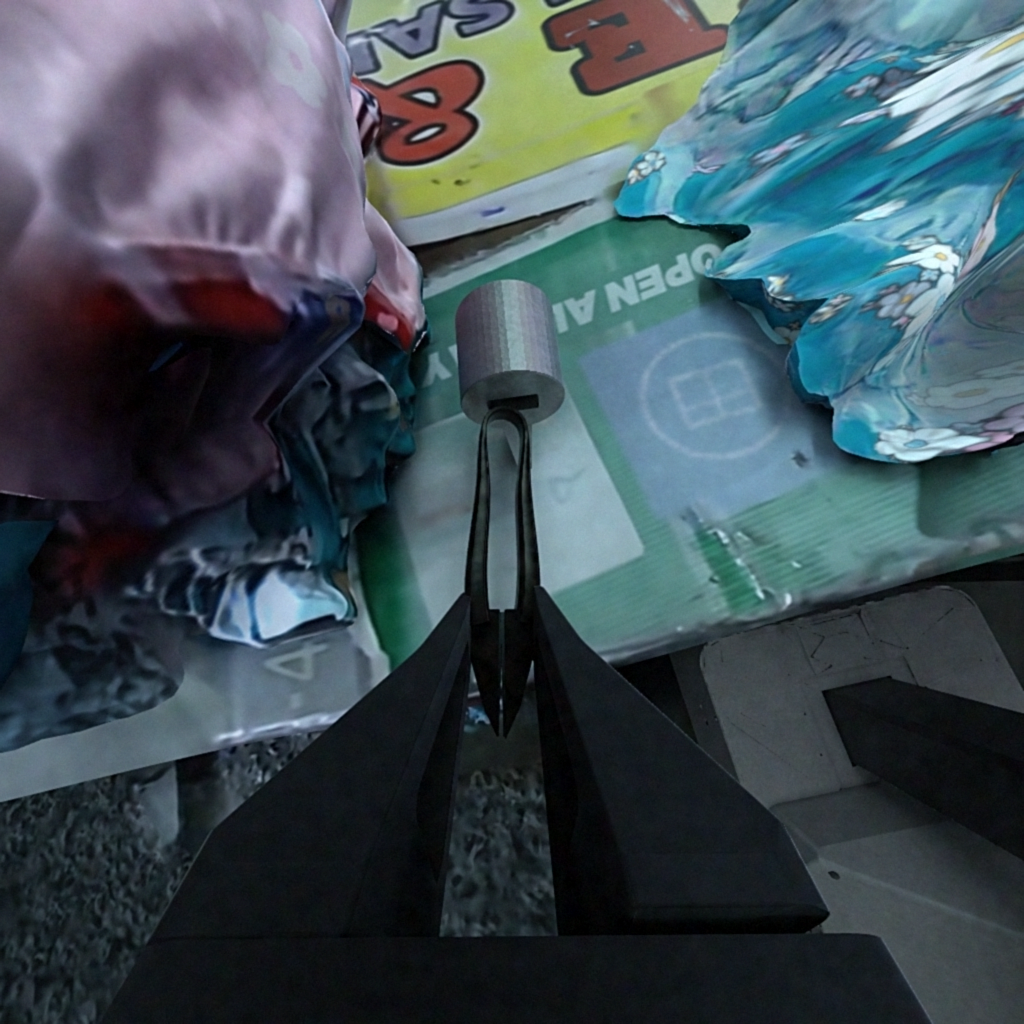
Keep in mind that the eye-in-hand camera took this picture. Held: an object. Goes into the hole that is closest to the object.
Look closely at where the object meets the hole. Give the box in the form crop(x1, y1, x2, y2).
crop(370, 320, 620, 570)
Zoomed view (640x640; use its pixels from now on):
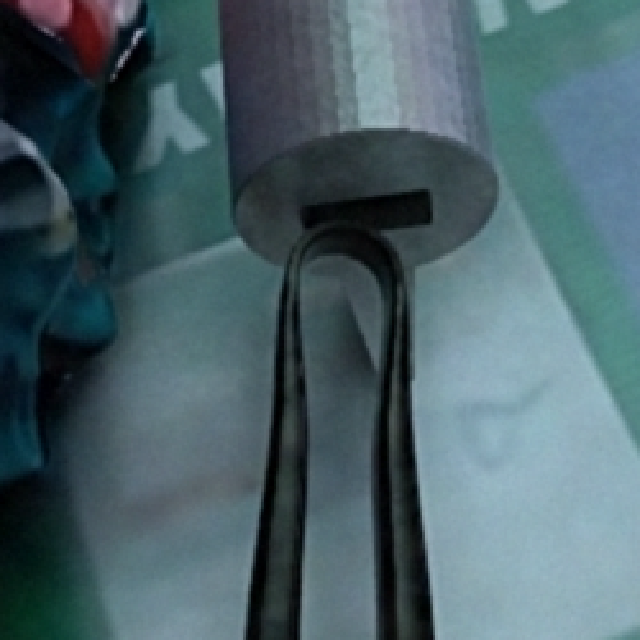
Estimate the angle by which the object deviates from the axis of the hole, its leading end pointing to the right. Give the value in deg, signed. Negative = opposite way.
5
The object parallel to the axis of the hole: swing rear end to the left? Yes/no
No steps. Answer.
No
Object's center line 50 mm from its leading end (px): x=340, y=586
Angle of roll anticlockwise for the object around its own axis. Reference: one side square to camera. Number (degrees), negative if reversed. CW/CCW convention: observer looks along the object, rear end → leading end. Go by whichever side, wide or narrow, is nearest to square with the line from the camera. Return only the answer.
-9
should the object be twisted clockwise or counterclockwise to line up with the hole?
counterclockwise
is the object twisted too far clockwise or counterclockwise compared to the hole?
clockwise
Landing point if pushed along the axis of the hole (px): x=341, y=220
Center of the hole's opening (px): x=366, y=216
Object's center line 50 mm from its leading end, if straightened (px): x=377, y=584
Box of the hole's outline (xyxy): [295, 188, 432, 241]
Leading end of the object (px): x=342, y=232
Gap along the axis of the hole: 1.9 mm
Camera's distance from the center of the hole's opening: 13.1 cm
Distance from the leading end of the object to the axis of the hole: 3.6 mm
